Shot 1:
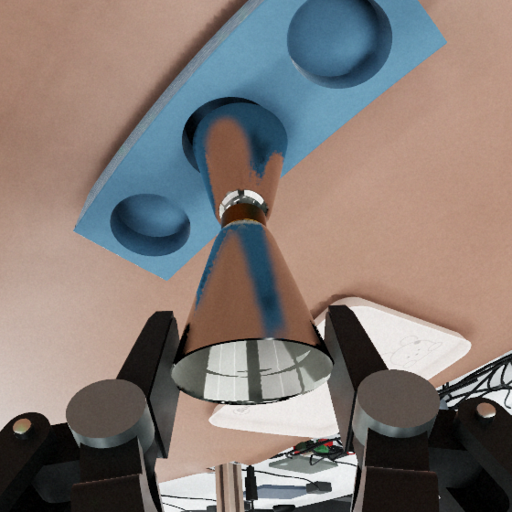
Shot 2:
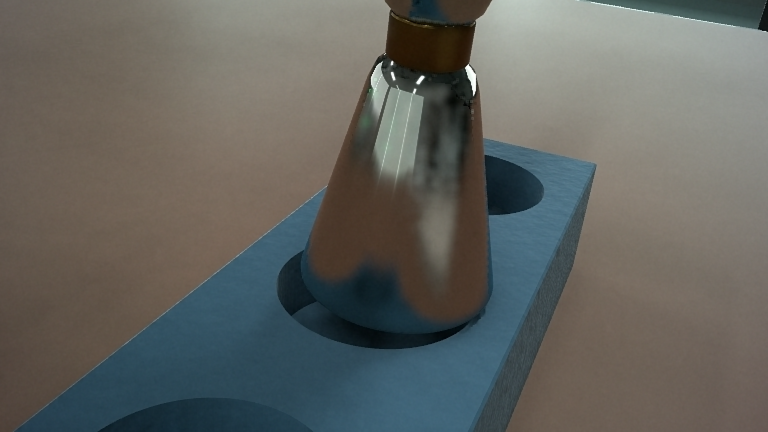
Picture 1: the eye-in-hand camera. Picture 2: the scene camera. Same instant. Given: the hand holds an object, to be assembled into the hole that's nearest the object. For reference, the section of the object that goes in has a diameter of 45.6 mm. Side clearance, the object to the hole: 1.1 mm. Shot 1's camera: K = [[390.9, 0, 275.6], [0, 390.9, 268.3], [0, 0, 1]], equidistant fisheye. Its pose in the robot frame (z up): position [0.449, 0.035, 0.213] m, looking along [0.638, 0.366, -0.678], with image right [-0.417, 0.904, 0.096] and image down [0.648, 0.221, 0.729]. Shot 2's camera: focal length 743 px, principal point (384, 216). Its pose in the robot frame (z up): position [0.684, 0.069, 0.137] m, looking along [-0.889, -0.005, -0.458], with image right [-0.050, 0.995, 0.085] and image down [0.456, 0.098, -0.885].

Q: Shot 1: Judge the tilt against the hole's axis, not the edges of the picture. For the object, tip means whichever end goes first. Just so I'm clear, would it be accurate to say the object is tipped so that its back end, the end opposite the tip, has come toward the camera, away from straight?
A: No
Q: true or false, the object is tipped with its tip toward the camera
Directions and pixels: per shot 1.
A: true
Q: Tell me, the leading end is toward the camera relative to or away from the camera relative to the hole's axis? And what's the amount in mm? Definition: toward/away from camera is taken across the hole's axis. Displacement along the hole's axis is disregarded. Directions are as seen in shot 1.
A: 0.2 mm toward
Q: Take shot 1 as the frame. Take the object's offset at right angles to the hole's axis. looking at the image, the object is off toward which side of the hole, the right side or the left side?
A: the right side
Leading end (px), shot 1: (240, 144)
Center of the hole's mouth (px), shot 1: (230, 141)
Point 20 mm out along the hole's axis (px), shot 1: (230, 162)
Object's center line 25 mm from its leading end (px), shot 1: (241, 175)
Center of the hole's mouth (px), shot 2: (378, 286)
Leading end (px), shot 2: (397, 270)
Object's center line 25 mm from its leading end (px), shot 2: (410, 178)
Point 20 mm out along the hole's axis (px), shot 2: (385, 211)
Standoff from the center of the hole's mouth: 3.6 mm
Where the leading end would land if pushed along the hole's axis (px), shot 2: (395, 283)
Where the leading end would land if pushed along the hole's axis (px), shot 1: (240, 141)
